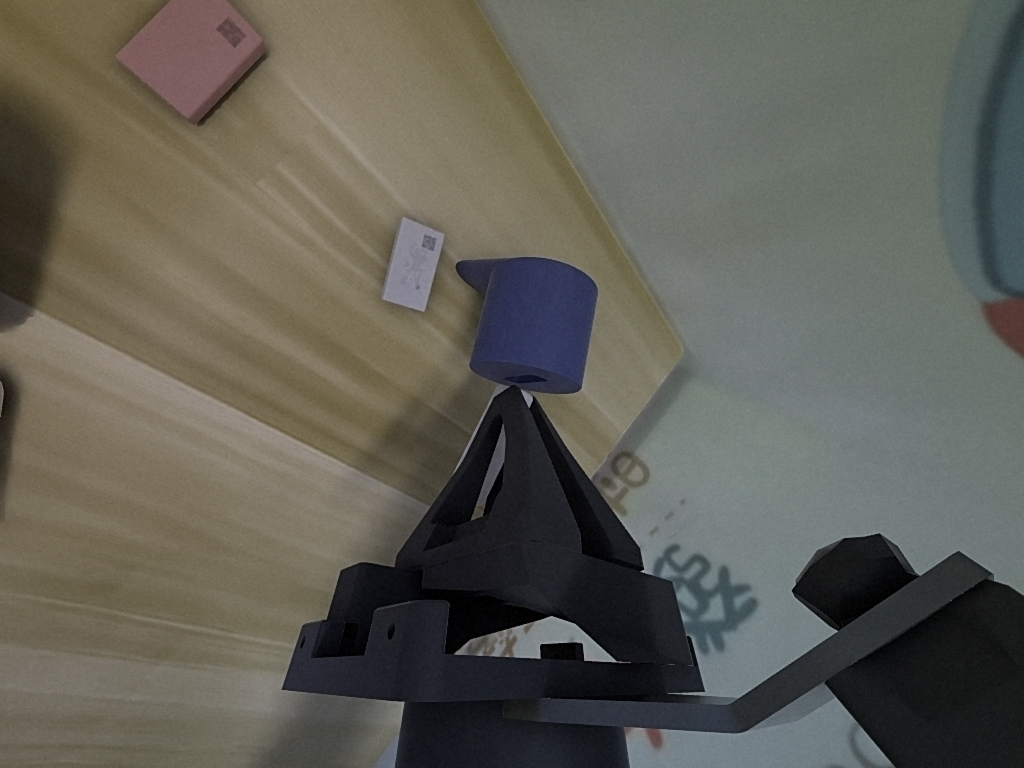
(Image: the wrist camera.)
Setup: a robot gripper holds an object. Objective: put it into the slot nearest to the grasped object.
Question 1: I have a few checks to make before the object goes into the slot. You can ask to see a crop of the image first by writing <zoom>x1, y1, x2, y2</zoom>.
<zoom>450, 330, 550, 430</zoom>
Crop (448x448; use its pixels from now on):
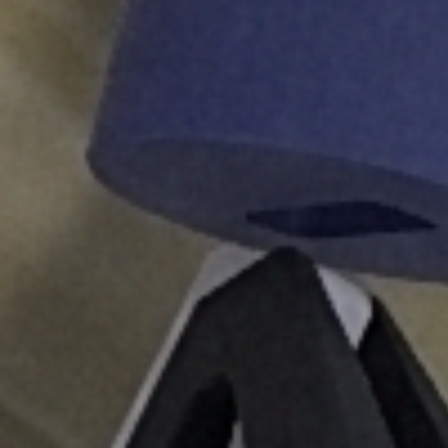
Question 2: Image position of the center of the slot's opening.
(333, 221)
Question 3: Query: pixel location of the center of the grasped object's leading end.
(294, 267)
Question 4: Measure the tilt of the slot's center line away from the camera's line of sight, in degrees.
78
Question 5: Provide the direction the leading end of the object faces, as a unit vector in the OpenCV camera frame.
[0.43, -0.89, 0.15]
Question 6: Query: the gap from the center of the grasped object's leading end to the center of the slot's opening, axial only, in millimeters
4.8
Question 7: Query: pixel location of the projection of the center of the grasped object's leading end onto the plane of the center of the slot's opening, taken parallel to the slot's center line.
(303, 222)
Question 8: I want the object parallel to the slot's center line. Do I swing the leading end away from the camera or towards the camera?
Away
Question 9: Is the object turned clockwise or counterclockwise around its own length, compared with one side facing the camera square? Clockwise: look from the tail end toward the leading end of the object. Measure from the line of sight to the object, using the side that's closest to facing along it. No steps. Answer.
Clockwise
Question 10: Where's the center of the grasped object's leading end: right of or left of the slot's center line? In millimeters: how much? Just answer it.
3.0 mm left
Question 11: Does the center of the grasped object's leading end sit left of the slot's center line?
Yes
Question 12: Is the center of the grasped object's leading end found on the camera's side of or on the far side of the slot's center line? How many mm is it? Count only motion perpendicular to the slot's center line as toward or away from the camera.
3.6 mm to the far side
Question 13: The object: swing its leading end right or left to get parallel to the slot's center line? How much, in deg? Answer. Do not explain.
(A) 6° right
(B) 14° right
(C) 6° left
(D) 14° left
D
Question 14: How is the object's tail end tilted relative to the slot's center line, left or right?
Left
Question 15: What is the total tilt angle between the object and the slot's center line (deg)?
14
